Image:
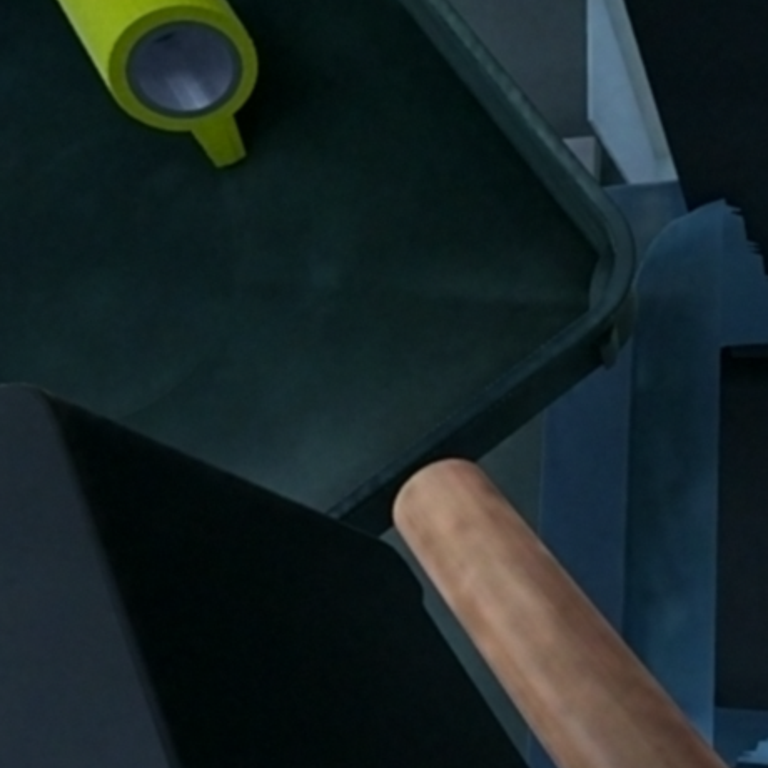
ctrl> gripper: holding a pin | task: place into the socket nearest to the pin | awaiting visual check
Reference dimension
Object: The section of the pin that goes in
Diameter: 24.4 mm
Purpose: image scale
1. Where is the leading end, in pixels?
[436, 494]

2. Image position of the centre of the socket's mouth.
[186, 72]

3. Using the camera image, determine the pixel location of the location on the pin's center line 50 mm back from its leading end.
[547, 642]

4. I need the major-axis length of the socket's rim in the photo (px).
95 px

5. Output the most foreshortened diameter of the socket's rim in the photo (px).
80 px

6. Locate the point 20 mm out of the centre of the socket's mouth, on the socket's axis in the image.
[216, 120]

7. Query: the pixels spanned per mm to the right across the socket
3.6

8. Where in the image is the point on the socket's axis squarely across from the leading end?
[442, 489]

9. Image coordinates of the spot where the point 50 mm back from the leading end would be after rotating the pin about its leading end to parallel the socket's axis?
[545, 672]

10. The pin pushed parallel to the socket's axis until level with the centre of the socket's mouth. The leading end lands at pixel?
[182, 79]

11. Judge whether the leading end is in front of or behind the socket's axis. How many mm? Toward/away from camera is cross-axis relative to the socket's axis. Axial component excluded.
behind, 1.5 mm

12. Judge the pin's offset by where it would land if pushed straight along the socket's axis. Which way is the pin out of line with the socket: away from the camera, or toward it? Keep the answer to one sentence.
It is out of line away from the camera.

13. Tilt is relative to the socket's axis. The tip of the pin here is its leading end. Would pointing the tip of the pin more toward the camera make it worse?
No

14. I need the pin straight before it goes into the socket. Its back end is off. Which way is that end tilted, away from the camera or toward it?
Toward the camera.

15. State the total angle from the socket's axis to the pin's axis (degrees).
20°
